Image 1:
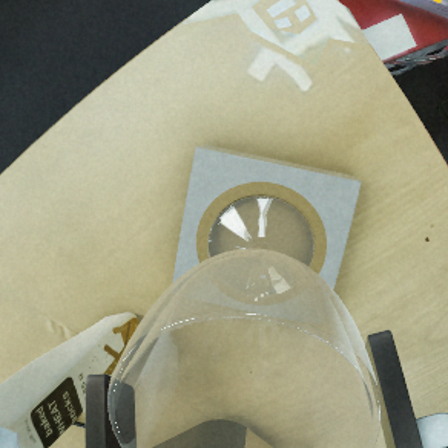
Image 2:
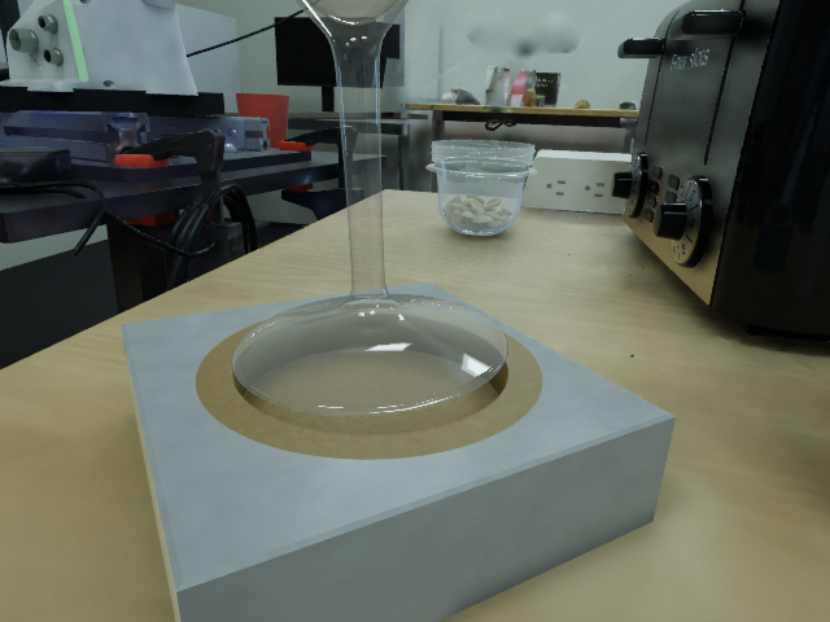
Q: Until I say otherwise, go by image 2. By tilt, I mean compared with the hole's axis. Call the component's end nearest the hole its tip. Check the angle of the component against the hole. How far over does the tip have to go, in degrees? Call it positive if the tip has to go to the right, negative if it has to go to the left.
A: -3°

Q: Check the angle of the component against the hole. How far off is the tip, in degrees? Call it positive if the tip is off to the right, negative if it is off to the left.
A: +3°

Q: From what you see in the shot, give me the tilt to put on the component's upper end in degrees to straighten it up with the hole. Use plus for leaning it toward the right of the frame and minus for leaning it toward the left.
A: 3°
